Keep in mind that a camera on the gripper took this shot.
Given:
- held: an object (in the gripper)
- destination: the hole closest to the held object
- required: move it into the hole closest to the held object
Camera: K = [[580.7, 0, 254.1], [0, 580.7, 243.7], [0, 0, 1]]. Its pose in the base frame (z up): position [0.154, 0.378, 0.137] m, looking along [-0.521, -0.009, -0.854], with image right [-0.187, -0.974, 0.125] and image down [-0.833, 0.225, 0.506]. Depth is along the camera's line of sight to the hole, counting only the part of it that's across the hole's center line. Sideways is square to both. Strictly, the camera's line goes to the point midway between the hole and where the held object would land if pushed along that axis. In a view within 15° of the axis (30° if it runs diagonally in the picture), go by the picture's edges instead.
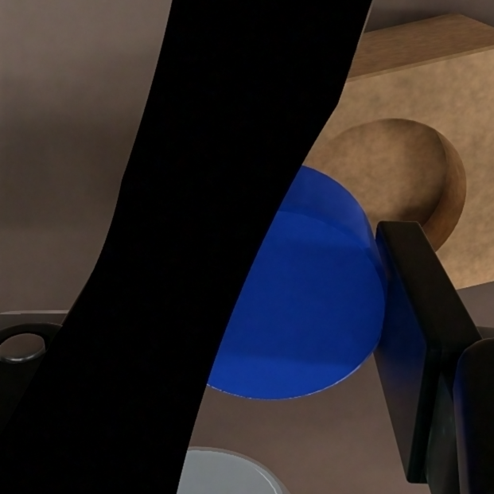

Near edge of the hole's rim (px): [346, 129]
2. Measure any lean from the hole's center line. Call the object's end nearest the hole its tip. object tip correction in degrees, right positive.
-7.5
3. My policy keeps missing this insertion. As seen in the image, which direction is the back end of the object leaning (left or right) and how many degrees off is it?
Left, 7.5 degrees
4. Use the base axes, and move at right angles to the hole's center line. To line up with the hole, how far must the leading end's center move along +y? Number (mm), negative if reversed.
-25.5
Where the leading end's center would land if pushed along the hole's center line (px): [257, 214]
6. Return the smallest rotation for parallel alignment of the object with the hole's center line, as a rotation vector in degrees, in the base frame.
[9, -3, 0]
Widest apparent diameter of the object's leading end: 209 px
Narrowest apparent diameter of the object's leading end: 180 px
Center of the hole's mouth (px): [378, 206]
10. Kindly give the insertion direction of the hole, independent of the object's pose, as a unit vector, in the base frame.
[0.00, 0.00, -1.00]
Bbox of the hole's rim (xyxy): [288, 118, 466, 282]
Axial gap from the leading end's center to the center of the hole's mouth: 17.6 mm
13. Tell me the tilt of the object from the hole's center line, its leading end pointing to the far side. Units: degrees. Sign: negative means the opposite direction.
+5.3
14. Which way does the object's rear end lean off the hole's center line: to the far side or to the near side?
Near side
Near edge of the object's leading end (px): [222, 170]
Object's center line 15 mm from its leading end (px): [268, 306]
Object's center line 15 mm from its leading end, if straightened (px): [283, 308]
